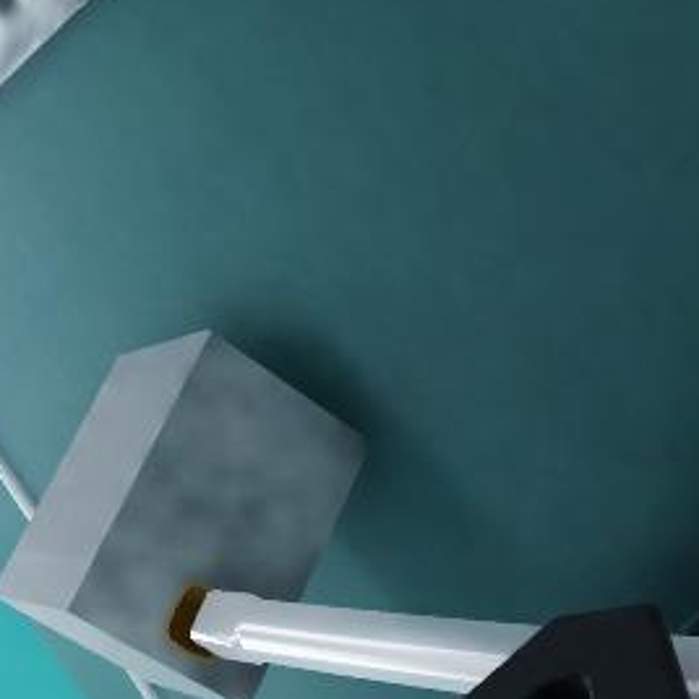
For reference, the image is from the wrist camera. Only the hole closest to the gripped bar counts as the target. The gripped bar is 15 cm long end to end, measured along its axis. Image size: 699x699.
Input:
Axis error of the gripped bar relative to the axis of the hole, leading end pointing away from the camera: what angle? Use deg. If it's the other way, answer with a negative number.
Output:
-10
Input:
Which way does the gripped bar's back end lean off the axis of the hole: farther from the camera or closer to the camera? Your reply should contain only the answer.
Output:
Farther
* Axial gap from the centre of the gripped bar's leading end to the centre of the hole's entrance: 3 mm
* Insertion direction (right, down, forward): [-0.44, 0.13, 0.89]
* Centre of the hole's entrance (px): (201, 622)
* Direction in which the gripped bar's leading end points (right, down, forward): [-0.59, 0.10, 0.80]
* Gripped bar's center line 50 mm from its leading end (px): (436, 653)
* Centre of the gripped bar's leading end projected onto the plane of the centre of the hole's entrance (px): (205, 622)
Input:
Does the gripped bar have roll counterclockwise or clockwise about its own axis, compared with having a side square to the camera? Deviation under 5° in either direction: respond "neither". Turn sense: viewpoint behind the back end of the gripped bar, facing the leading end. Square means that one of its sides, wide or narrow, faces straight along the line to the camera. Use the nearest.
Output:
Clockwise
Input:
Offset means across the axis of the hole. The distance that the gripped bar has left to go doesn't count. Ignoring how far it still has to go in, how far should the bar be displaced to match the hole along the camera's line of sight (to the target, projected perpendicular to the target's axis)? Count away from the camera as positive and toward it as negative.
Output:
-1 mm
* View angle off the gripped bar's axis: 38°
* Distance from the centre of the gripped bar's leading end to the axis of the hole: 1 mm
